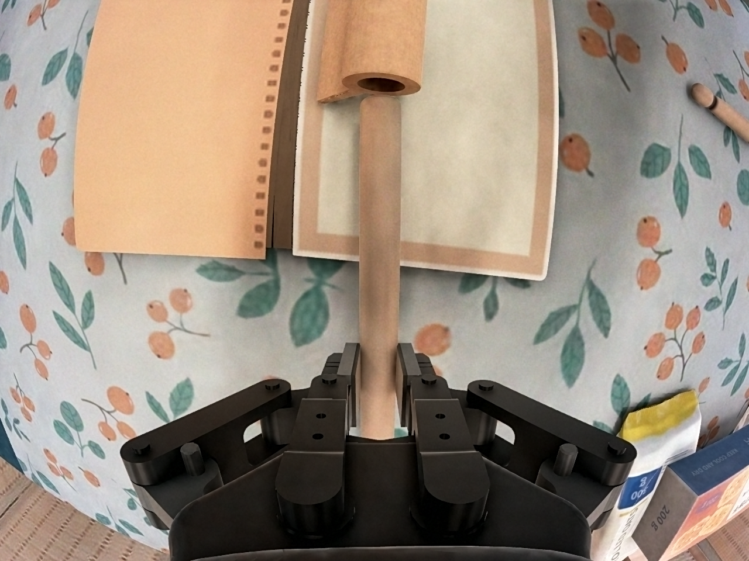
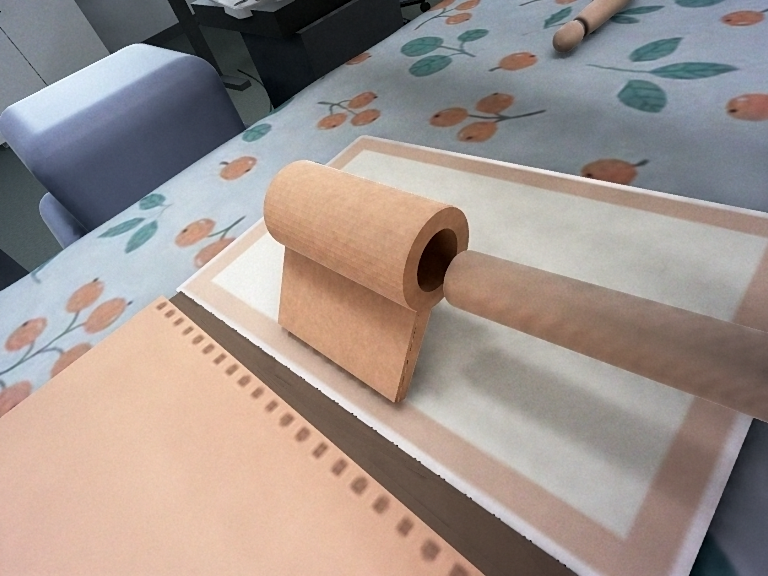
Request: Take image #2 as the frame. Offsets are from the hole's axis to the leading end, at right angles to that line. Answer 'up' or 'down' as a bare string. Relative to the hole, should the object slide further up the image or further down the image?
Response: up
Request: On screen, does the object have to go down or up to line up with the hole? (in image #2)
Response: Up
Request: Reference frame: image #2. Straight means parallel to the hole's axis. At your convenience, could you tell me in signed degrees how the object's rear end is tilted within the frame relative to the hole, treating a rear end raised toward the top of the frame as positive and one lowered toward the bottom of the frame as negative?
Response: +4°
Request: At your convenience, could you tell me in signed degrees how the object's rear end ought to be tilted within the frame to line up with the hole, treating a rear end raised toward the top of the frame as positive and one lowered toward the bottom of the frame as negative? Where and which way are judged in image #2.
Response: -4°
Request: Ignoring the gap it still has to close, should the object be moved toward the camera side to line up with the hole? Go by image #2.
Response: Yes
